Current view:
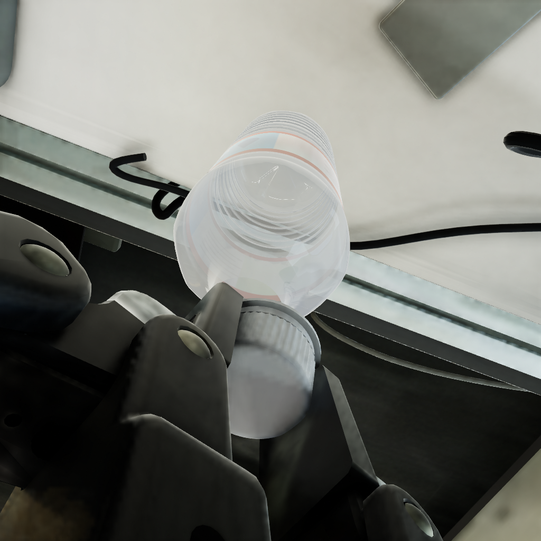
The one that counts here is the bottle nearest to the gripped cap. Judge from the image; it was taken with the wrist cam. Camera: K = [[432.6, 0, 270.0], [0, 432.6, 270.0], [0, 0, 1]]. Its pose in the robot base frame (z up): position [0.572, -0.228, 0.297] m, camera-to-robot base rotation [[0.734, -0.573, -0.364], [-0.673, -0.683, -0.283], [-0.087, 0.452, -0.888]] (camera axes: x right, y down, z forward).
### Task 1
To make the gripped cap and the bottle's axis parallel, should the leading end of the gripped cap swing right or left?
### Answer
left

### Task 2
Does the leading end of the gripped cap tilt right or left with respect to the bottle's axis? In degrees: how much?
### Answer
right, 5°

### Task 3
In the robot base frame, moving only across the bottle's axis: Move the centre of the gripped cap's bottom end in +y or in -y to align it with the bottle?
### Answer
+y

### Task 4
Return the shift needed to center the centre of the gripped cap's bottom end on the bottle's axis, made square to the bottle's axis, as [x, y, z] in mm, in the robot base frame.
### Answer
[-7.5, 2.7, 0.0]

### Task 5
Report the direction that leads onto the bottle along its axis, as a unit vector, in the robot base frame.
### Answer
[0.00, 0.00, -1.00]

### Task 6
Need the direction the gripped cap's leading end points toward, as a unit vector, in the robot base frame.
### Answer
[0.04, -0.08, -1.00]

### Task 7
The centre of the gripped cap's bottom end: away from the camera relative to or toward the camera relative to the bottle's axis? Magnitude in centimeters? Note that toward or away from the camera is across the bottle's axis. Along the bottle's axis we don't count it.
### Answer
toward, 0.44 cm

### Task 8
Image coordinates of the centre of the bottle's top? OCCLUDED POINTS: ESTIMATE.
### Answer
[249, 290]

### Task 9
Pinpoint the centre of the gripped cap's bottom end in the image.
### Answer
[262, 348]

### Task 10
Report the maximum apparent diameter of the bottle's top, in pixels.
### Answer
77 px

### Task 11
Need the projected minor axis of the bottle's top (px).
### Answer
66 px

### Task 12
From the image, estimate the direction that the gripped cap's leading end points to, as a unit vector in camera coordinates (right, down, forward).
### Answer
[0.17, -0.42, 0.89]

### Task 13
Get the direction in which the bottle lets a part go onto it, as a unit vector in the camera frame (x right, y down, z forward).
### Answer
[0.09, -0.45, 0.89]

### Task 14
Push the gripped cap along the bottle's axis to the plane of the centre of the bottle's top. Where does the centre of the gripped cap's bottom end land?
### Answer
[273, 283]
